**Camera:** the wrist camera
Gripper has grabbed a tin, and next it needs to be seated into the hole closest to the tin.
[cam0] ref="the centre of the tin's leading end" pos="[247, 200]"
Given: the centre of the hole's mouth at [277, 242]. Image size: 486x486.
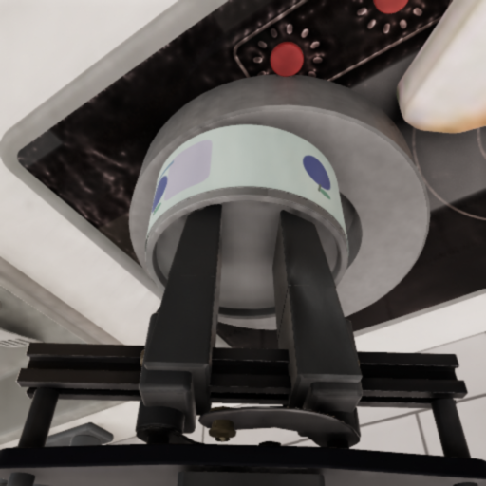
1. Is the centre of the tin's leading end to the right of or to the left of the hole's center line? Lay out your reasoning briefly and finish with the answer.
Leading end at [247, 200], hole at [277, 242]
Gap along the axis ≈ 5.2 mm
Pushed straight in, it lands at [247, 191]
Its miss has a component of 29.1 px left
Scale that way ≈ 2.62 px/mm
Offset = 29.1 / 2.62 = 11.1 mm
=> left
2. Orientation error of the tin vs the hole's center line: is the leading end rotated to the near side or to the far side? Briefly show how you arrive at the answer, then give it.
Leading end at [247, 200]
30 mm back along its center line: [246, 267]
If it were straight, that would be at [245, 260]
The difference has a component of 7.7 px to the far side
At about 2.24 px/mm, that's 7.7 / 2.24 = 3.4 mm
Its rear end leans asin(3.4 / 30) = 7° that way, so its leading end points to the near side
=> near side
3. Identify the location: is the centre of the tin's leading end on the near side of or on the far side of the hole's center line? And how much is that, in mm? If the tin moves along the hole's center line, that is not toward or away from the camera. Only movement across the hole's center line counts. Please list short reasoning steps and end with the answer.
Leading end at [247, 200], hole at [277, 242]
Gap along the axis ≈ 5.2 mm
Pushed straight in, it lands at [247, 191]
Its miss has a component of 51.8 px to the near side
Scale that way ≈ 2.0 px/mm
Offset = 51.8 / 2.0 = 25.9 mm
=> near side, 25.9 mm
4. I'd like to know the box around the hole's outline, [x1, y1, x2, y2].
[193, 173, 361, 297]
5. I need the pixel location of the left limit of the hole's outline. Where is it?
[193, 243]
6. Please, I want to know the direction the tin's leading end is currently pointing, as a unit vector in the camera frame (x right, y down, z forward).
[0.01, -0.76, 0.64]
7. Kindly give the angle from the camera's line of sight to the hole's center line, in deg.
43°
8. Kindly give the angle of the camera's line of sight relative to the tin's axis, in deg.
45°
